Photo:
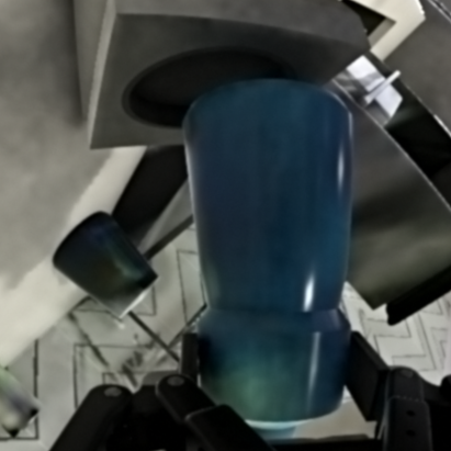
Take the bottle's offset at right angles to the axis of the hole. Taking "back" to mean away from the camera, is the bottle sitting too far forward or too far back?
too far forward
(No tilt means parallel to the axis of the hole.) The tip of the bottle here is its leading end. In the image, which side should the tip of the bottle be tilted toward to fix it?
Left
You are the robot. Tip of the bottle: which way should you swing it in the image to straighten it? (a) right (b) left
b
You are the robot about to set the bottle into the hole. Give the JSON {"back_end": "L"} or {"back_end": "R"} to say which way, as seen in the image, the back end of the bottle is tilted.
{"back_end": "L"}
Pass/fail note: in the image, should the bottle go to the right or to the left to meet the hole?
To the left
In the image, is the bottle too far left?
No
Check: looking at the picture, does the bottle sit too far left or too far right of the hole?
Too far right
